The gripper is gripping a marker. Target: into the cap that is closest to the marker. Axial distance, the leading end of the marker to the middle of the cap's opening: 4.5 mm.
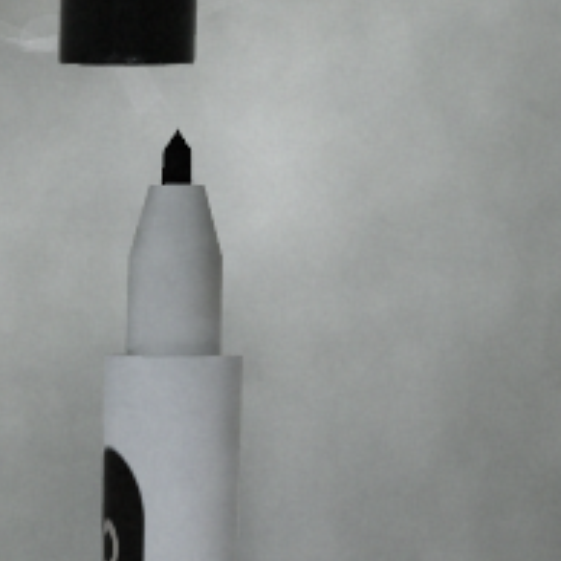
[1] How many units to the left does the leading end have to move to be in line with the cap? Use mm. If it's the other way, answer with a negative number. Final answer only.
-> 3.8
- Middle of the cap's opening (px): (126, 64)
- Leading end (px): (177, 128)
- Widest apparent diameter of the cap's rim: 100 px
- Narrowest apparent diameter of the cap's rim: 2 px
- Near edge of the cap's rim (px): (126, 63)
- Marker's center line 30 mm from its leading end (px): (169, 547)
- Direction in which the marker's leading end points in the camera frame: [0.00, -0.98, -0.19]
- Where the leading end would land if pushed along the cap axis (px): (179, 62)
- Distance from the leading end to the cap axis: 8.3 mm
